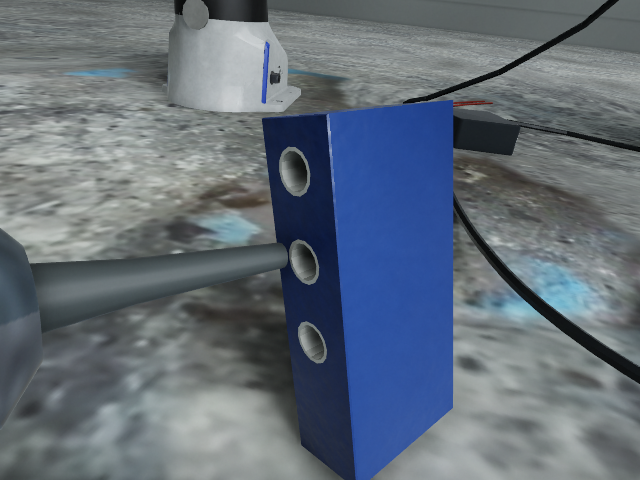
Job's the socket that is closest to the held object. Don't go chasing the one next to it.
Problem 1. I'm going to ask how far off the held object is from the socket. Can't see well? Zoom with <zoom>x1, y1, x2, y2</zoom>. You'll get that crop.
<zoom>170, 160, 370, 360</zoom>
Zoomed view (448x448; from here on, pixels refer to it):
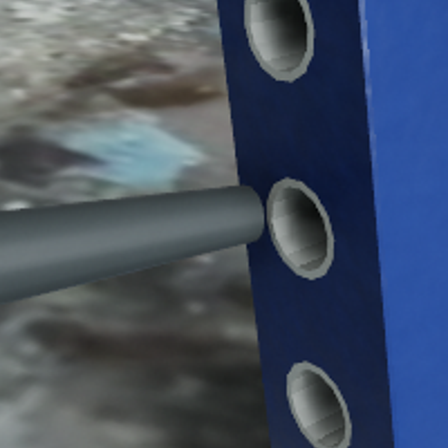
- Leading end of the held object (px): (247, 213)
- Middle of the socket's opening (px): (299, 229)
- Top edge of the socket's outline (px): (284, 187)
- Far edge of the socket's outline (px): (275, 236)
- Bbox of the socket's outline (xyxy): [272, 186, 328, 271]
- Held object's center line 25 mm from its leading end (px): (67, 245)
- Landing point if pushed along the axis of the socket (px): (266, 206)
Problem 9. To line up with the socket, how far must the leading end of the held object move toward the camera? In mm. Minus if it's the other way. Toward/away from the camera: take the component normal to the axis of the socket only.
5.3
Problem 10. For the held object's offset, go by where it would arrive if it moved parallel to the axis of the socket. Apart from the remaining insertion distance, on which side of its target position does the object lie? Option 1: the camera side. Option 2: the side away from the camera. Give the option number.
2
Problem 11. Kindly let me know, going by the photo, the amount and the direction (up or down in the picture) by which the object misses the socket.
Up, 4.1 mm
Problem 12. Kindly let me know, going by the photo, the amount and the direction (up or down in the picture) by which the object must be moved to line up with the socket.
Down, 4.1 mm
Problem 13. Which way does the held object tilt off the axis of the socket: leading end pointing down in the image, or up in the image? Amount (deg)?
Down, 7°
